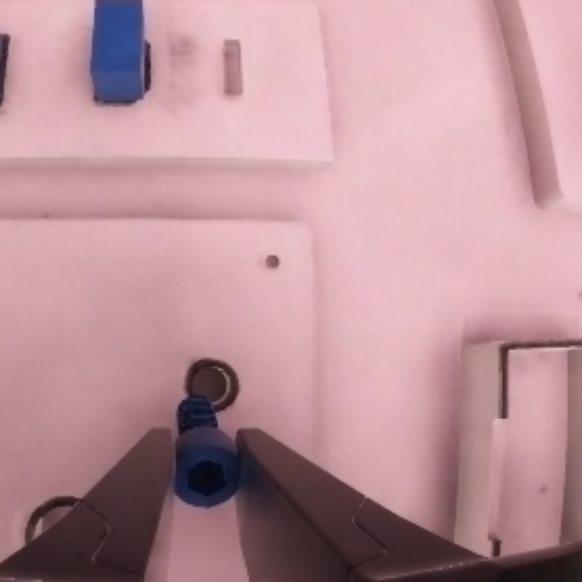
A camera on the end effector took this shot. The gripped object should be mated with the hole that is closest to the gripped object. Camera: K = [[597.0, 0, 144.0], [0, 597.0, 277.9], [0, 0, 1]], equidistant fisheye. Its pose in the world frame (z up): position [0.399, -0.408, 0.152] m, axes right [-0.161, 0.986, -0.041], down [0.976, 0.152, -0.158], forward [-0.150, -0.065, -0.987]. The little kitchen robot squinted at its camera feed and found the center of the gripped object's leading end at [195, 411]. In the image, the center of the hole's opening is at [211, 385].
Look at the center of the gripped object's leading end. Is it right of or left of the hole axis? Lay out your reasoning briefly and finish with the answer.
Leading end at [195, 411], hole at [211, 385]
Gap along the axis ≈ 8.6 mm
Pushed straight in, it lands at [193, 409]
Its miss has a component of 17.6 px left
Scale that way ≈ 4.36 px/mm
Offset = 17.6 / 4.36 = 4.0 mm
Final answer: left
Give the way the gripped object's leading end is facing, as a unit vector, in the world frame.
[-0.35, -0.09, -0.93]
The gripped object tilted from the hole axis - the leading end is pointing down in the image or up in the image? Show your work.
Leading end at [195, 411]
20 mm back along its center line: [203, 456]
If it were straight, that would be at [200, 418]
The difference has a component of 38.5 px down in the image
At about 5.4 px/mm, that's 38.5 / 5.4 = 7.1 mm
Its tail end leans asin(7.1 / 20) = 21° that way, so its leading end points up in the image
Final answer: up
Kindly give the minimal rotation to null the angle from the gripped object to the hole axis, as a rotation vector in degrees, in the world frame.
[5, -20, 0]
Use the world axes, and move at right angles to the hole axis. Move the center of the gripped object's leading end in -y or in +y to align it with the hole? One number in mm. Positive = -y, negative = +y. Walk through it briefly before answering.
Move right ≈ 4.0 mm, along [-0.16, 0.99, 0.00]
Move down in the image ≈ -5.3 mm, along [0.99, 0.16, 0.00]
y: 4.0 × 0.99 + -5.3 × 0.16 = 3.1 mm
Final answer: -3.1
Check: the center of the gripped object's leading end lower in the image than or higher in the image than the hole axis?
lower
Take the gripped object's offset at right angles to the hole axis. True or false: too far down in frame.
True
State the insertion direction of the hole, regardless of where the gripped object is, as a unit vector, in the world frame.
[0.00, 0.00, -1.00]
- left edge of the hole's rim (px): [191, 385]
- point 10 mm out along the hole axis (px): [214, 386]
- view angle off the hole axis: 4 degrees
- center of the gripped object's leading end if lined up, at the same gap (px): [214, 386]
